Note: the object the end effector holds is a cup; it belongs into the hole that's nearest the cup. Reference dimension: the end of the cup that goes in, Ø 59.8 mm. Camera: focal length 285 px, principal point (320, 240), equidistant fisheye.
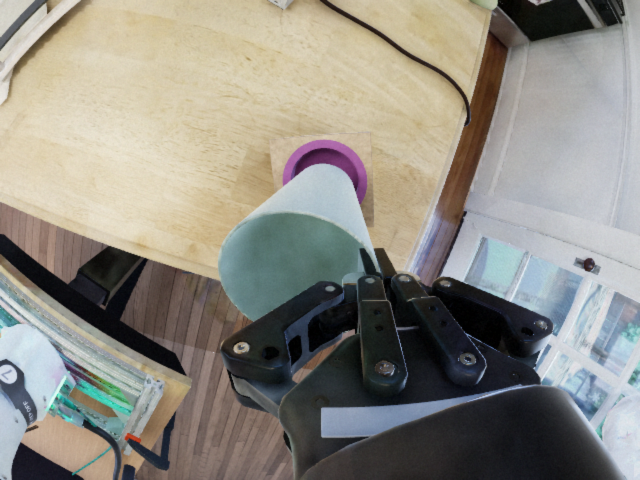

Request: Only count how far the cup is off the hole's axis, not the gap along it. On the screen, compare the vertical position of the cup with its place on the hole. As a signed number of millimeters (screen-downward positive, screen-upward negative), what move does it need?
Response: -7.6 mm

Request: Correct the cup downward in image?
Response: No

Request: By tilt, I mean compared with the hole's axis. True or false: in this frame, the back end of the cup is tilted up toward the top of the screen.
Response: False

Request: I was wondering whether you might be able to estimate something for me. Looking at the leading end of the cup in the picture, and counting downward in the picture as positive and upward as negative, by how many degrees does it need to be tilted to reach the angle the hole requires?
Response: +9°
